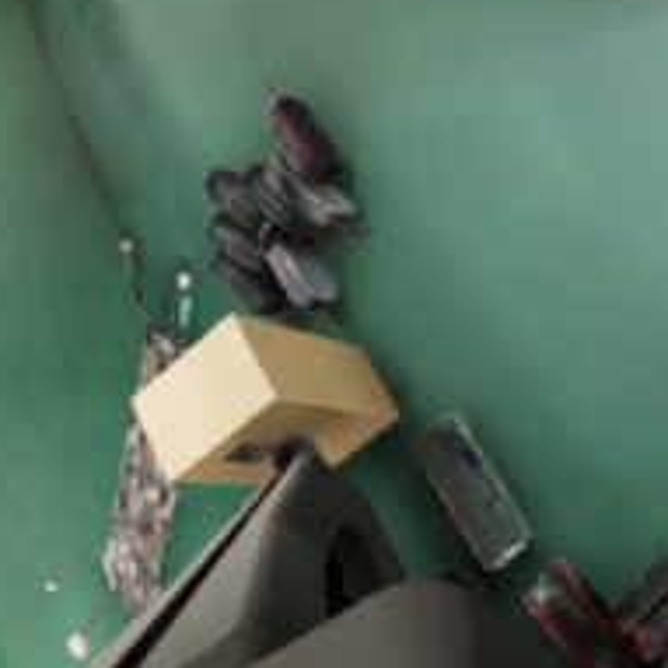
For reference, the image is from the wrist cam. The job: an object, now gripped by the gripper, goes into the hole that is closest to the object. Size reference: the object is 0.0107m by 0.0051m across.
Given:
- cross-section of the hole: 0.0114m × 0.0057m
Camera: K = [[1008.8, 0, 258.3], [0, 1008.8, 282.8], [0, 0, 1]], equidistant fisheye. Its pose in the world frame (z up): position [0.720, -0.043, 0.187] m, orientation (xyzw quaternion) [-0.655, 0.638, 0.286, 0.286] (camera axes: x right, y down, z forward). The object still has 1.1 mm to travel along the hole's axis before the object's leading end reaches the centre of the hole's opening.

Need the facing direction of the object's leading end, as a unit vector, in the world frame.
[0.78, 0.63, 0.05]
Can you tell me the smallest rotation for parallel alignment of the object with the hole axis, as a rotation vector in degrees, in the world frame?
[-2, 2, 2]
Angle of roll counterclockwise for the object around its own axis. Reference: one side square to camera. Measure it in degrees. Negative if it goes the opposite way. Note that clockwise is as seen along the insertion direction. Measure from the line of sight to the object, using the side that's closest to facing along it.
21
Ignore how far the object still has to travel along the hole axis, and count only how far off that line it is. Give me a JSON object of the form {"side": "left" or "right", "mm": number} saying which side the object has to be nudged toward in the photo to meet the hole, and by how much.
{"side": "left", "mm": 6.3}
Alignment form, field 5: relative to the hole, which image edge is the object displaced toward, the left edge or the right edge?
Right edge
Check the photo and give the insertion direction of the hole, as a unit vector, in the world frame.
[0.75, 0.66, 0.00]
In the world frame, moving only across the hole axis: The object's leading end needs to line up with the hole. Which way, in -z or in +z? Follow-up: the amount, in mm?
+z, 3.8 mm
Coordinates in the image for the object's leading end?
(287, 440)
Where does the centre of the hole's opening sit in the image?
(252, 453)
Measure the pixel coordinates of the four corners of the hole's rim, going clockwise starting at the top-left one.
(220, 461), (244, 442), (282, 446), (259, 463)
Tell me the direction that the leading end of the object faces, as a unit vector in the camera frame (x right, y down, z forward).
[-0.44, -0.79, 0.43]
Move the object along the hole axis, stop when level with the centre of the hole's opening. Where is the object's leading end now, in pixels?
(284, 435)
